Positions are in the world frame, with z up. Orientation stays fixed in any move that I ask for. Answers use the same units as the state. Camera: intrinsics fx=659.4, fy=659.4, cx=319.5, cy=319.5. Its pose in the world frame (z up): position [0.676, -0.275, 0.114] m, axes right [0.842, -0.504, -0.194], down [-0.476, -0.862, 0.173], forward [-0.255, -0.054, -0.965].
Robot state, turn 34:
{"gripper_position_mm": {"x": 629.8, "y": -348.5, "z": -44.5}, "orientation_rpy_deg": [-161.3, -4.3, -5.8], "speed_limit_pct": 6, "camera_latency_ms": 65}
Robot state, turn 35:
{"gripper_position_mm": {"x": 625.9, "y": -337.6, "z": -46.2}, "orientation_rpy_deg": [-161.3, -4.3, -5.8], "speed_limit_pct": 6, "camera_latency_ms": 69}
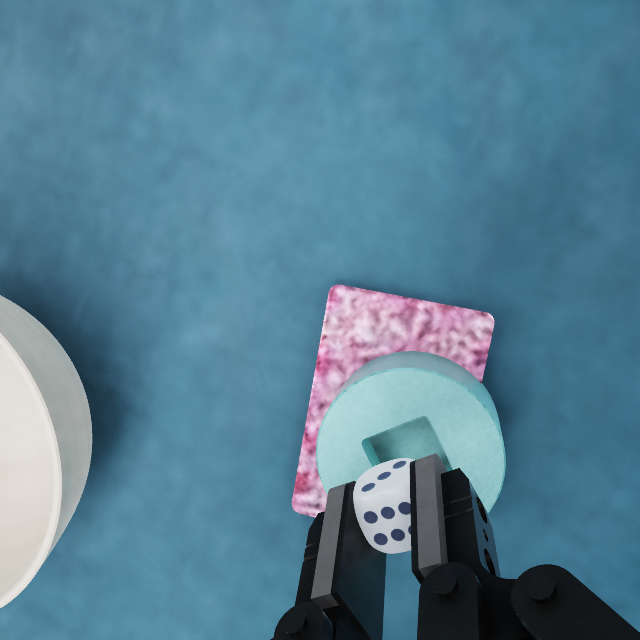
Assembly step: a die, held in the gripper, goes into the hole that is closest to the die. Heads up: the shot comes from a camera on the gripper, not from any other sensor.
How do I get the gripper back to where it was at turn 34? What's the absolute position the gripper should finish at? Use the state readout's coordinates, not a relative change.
{"x": 629.8, "y": -348.5, "z": -44.5}
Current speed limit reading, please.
6%
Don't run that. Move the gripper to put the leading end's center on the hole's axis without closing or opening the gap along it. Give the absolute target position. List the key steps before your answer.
Now at {"x": 625.9, "y": -337.6, "z": -46.2}
Move by {"x": 0.7, "y": -0.7, "z": 0.0}
x: 625.9 + 0.7 = 626.6
y: -337.6 - 0.7 = -338.3
z: -46.2 + 0.0 = -46.2
Final answer: {"x": 626.6, "y": -338.3, "z": -46.2}
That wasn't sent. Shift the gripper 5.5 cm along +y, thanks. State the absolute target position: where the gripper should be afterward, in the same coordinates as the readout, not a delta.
{"x": 625.9, "y": -282.6, "z": -46.2}
